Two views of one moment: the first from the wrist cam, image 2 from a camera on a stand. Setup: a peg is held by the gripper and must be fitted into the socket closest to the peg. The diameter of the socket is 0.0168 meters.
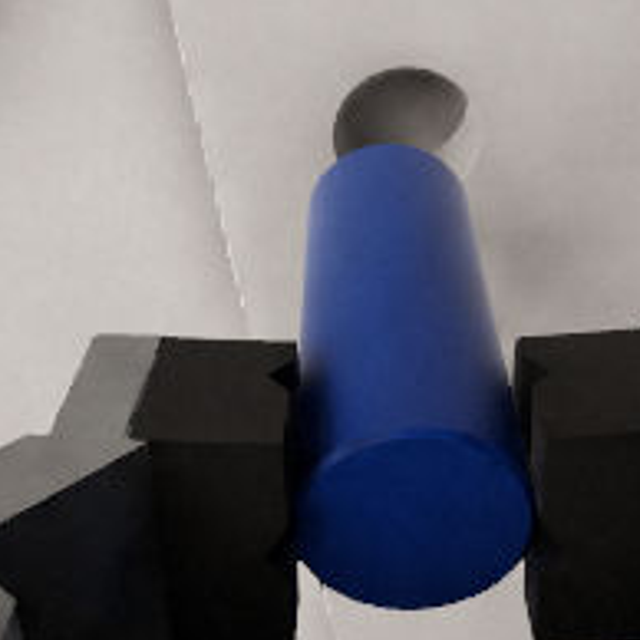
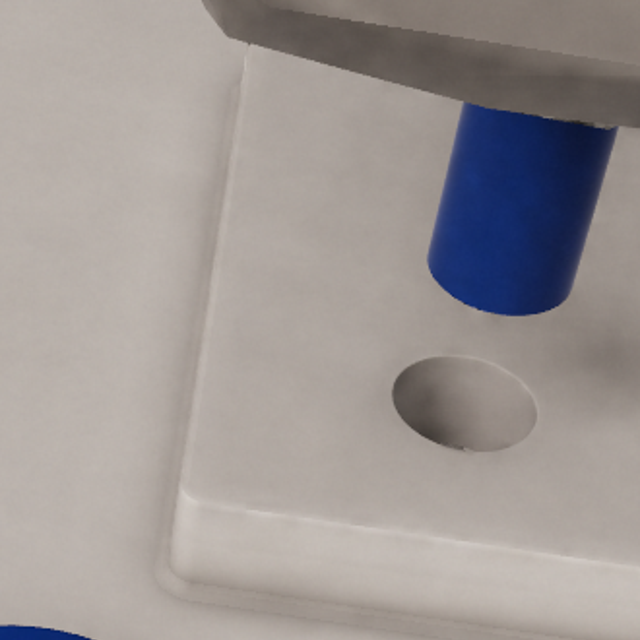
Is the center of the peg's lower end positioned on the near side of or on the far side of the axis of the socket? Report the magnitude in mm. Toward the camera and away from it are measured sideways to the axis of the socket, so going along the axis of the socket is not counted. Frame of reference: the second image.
Near side, 2.9 mm
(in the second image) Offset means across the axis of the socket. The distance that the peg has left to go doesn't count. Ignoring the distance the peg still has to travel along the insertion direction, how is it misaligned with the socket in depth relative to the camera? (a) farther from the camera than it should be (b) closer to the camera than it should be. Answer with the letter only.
b
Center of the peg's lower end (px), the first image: (388, 215)
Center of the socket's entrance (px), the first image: (407, 137)
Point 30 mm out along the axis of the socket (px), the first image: (423, 251)
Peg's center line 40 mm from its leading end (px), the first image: (408, 450)
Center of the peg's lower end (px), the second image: (499, 272)
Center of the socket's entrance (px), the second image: (465, 401)
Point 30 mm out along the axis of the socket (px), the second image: (517, 188)
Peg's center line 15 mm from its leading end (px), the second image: (529, 158)
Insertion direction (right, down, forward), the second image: [-0.11, 0.71, 0.70]
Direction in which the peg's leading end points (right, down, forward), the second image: [-0.12, 0.70, 0.70]
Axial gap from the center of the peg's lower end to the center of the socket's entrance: 21.0 mm
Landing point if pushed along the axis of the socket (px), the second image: (463, 417)
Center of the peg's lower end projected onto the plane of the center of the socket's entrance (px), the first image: (381, 140)
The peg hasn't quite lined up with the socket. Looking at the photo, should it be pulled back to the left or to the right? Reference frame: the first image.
It should be pulled back to the right.
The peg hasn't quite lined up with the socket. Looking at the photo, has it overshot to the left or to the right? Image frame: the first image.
It has overshot to the left.
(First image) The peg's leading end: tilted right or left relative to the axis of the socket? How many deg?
0 degrees
